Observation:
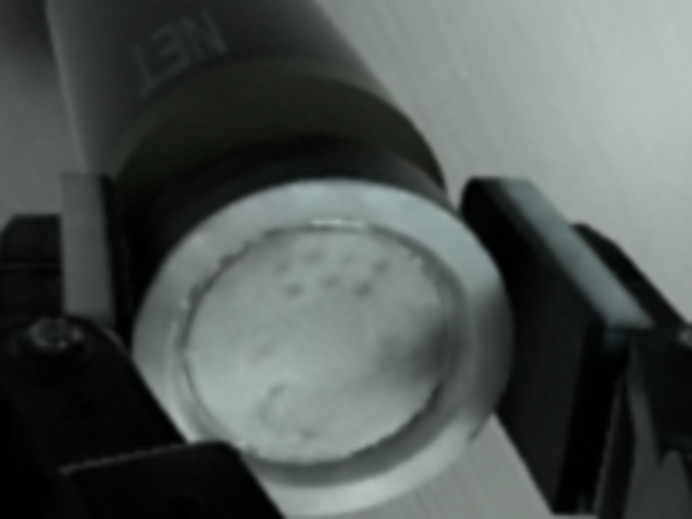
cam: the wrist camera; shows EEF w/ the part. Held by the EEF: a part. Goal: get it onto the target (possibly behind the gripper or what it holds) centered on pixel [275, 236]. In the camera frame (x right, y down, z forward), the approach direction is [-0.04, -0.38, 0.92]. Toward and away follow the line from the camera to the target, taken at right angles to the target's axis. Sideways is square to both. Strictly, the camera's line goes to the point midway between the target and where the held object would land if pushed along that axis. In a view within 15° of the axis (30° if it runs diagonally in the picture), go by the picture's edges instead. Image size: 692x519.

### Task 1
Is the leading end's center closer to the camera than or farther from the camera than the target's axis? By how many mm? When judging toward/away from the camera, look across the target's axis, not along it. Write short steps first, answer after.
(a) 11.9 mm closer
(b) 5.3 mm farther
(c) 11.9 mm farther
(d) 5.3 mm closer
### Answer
Leading end at [295, 297], target at [275, 236]
Gap along the axis ≈ 5.1 mm
Pushed straight on, it lands at [286, 275]
Its miss has a component of 39.6 px farther from the camera
Scale that way ≈ 7.41 px/mm
Offset = 39.6 / 7.41 = 5.3 mm
So: b
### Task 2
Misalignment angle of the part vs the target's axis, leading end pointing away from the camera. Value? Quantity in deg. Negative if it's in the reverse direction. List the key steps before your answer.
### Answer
Leading end at [295, 297]
10 mm back along its center line: [314, 344]
If it were straight, that would be at [317, 347]
The difference has a component of 3.2 px closer to the camera
At about 7.82 px/mm, that's 3.2 / 7.82 = 0.4 mm
Its tail end leans asin(0.4 / 10) = 2° that way, so its leading end points farther from the camera
So: 2
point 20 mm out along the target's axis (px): [317, 331]
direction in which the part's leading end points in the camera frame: [-0.01, -0.35, 0.94]
